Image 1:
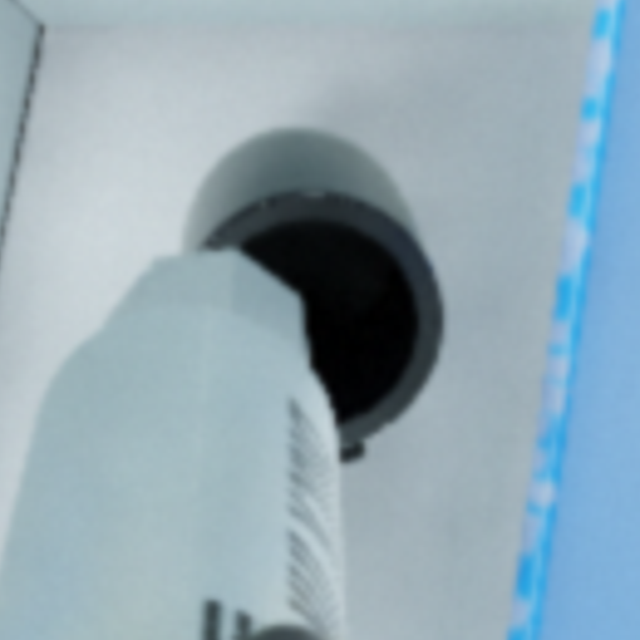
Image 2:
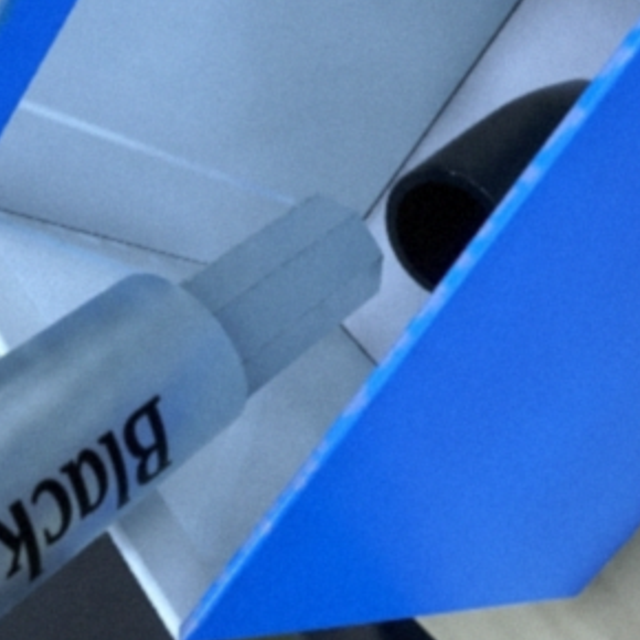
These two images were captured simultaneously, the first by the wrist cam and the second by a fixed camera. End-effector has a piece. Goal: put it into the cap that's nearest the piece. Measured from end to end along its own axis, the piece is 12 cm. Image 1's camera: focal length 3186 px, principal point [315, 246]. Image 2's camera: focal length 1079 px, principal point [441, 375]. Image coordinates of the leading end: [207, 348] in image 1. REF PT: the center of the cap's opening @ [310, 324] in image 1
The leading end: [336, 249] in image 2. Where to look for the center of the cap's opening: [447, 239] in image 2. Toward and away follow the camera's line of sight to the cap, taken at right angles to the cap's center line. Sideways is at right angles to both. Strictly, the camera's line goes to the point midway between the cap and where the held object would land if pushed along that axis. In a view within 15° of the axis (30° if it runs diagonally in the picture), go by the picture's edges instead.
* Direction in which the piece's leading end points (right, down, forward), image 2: [0.54, -0.53, 0.65]
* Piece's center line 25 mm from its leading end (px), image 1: [197, 452]
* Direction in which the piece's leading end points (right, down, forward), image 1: [0.00, -0.26, 0.97]
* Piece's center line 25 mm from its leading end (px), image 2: [208, 343]
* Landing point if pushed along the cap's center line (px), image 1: [207, 296]
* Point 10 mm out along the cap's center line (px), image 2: [411, 270]
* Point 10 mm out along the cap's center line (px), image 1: [315, 355]
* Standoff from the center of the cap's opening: 17.0 mm
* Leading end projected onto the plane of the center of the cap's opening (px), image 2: [403, 197]
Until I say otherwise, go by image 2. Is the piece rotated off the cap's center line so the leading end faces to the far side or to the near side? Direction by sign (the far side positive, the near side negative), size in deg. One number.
-2.8
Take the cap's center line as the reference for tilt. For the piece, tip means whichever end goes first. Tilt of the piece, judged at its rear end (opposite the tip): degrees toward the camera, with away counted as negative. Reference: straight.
-2.8°
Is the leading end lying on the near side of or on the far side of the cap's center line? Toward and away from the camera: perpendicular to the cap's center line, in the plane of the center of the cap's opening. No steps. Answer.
Far side
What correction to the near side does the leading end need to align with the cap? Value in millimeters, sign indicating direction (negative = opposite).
1.8
